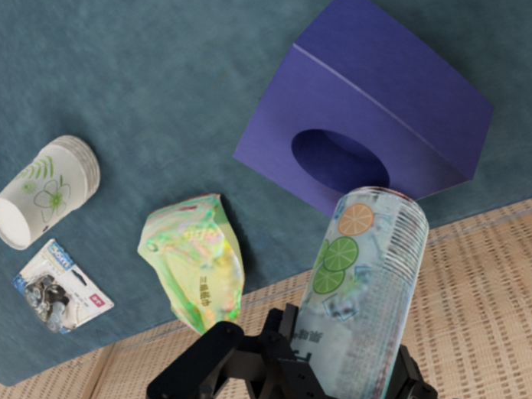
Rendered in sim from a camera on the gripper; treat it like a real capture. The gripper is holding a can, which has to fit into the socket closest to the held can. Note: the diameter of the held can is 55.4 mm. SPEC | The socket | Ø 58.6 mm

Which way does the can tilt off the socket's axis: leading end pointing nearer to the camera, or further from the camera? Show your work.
Leading end at x=384, y=212
50 mm back along its center line: x=360, y=288
If it were straight, that would be at x=351, y=287
The difference has a component of 2.3 px nearer to the camera
At about 0.48 px/mm, that's 2.3 / 0.48 = 4.8 mm
Its rear end leans asin(4.8 / 50) = 6° that way, so its leading end points further from the camera
So: further
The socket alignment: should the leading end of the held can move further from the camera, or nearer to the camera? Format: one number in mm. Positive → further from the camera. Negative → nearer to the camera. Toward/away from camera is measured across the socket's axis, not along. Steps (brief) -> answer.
Leading end at x=384, y=212, socket at x=339, y=166
Gap along the axis ≈ 3.8 mm
Pushed straight in, it lands at x=387, y=206
Its miss has a component of 15.9 px further from the camera
Scale that way ≈ 0.84 px/mm
Offset = 15.9 / 0.84 = 18.9 mm
So: -18.9
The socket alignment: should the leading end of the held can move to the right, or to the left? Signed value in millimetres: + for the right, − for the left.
-34.6
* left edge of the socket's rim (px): x=291, y=144
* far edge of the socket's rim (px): x=332, y=188
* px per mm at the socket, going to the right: 1.8
